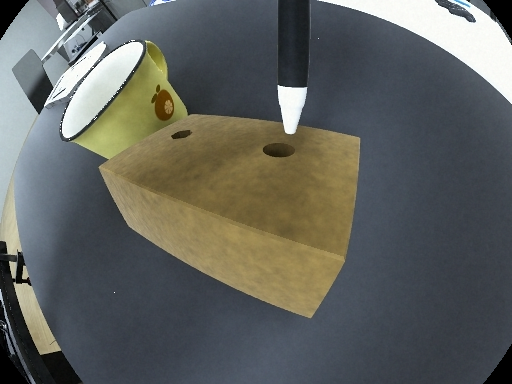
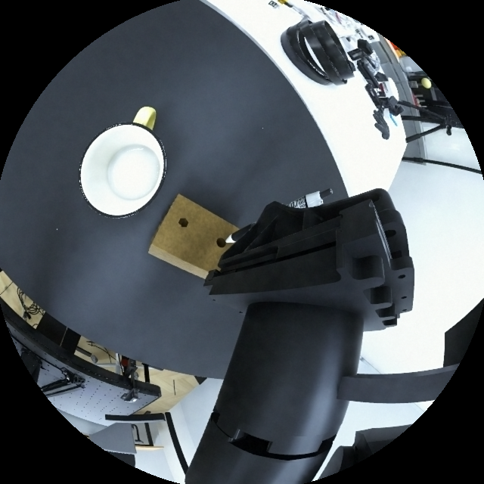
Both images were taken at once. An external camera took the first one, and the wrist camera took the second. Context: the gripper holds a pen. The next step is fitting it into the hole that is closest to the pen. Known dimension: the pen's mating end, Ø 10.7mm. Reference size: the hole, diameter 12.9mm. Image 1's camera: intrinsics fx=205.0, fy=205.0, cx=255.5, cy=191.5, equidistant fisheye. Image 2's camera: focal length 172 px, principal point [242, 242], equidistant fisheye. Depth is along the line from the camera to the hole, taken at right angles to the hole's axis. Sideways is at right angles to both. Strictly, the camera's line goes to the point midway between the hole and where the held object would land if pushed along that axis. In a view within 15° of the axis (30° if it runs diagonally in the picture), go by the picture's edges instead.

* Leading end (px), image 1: [290, 132]
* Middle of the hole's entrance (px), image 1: [278, 149]
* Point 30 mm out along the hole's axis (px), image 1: [279, 73]
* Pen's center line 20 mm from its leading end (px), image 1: [292, 80]
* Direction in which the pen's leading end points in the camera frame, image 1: [0.02, 0.78, 0.63]
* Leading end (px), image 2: [226, 241]
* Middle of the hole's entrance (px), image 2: [221, 242]
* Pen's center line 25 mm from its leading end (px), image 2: [238, 235]
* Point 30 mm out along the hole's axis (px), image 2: [233, 235]
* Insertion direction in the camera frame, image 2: [-0.57, 0.27, 0.78]
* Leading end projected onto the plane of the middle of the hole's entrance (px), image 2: [224, 242]
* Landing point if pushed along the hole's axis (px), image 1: [289, 149]
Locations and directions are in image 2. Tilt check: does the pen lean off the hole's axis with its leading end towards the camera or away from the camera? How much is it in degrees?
0°
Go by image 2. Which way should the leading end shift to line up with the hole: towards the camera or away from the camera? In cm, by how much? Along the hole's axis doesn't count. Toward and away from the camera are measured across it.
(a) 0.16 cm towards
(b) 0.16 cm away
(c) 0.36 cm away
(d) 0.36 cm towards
d
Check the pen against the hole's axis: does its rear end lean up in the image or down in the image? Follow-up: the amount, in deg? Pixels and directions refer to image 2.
1° down
